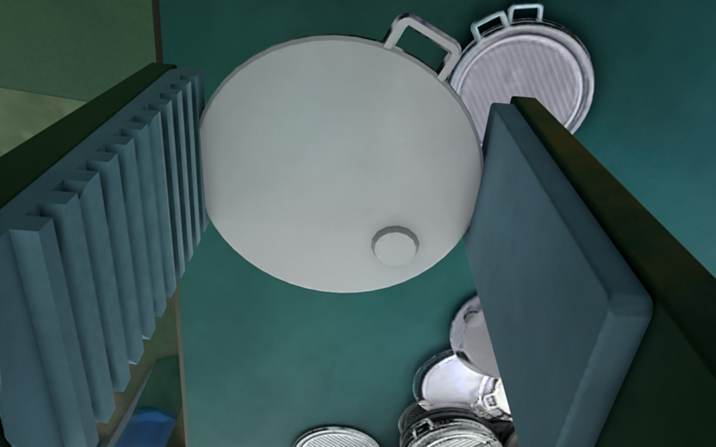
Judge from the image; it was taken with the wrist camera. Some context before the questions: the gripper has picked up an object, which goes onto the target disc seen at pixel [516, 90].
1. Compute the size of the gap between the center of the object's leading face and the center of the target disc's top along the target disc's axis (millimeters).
82.3 mm
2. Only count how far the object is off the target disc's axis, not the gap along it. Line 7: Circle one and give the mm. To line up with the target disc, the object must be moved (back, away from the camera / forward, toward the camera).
Back, away from the camera, 32.7 mm
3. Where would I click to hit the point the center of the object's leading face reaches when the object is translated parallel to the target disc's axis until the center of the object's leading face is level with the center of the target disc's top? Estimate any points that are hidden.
(362, 20)
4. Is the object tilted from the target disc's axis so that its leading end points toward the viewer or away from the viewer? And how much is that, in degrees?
Away, 1°
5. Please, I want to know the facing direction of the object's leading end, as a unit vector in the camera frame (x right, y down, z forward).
[0.05, -0.55, 0.83]
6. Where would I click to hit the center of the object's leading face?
(345, 166)
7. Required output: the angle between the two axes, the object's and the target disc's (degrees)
1°
